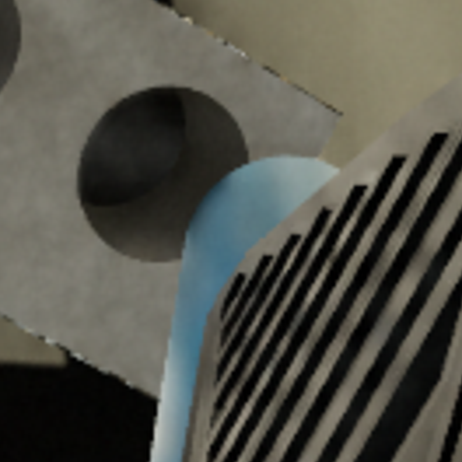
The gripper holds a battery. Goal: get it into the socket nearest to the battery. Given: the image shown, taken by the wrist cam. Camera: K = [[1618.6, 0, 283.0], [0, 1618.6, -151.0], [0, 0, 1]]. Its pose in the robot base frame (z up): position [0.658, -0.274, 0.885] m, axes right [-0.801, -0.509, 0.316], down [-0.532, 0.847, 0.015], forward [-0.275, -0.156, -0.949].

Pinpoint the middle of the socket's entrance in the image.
(165, 174)
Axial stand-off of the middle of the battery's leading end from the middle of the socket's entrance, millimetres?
35.5 mm
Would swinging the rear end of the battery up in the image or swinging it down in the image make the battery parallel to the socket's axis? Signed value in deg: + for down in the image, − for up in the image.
-1.7
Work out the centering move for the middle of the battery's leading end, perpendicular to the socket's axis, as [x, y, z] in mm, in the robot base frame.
[1.9, 1.1, 0.0]
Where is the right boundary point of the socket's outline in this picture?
(249, 168)
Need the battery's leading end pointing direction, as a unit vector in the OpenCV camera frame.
[-0.02, -0.05, 1.00]
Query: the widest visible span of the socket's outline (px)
181 px
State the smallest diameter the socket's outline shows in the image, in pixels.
167 px
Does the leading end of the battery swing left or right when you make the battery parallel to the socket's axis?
Left
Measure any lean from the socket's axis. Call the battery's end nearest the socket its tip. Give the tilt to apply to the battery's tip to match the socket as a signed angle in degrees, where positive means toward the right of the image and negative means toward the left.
-17.5°
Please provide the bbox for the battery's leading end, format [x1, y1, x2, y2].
[184, 154, 389, 356]
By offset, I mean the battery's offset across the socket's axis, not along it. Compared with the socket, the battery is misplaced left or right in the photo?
Right
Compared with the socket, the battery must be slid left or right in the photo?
Left
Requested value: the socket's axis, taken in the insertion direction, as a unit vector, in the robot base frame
[0.00, 0.00, -1.00]
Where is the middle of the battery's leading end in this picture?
(287, 255)
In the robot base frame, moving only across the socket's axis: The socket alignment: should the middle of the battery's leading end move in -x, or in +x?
+x
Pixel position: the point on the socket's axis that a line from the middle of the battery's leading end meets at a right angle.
(263, 256)
